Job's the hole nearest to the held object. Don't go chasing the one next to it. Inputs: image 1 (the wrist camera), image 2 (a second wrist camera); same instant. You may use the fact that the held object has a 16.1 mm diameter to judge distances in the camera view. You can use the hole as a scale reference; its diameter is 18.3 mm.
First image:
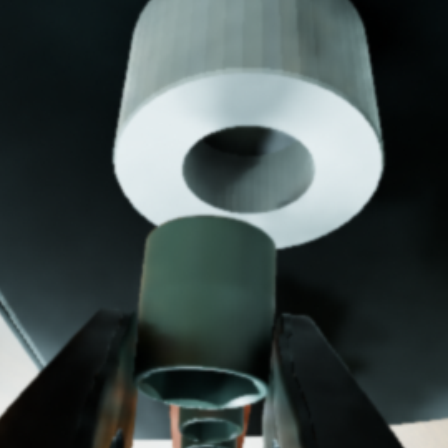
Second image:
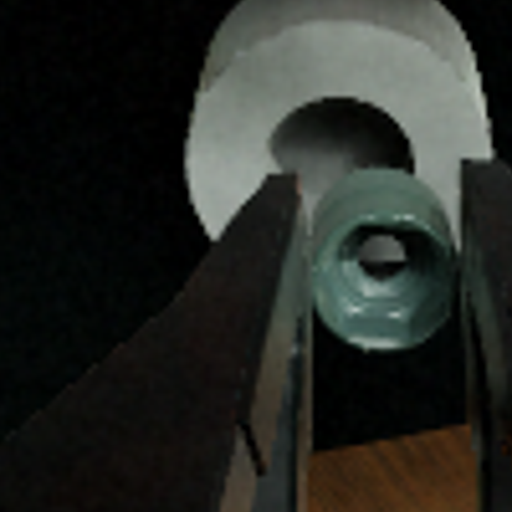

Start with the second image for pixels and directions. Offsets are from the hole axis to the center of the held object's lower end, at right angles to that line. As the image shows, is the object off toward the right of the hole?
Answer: Yes

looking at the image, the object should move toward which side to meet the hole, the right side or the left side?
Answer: the left side

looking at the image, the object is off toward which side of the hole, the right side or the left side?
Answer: the right side

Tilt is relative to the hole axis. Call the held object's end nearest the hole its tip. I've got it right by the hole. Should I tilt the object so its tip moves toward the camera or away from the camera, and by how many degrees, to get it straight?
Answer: Tip toward the camera, 9°

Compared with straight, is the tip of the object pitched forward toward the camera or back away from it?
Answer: The tip is pitched back away from the camera.

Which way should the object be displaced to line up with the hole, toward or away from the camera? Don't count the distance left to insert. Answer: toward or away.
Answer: toward
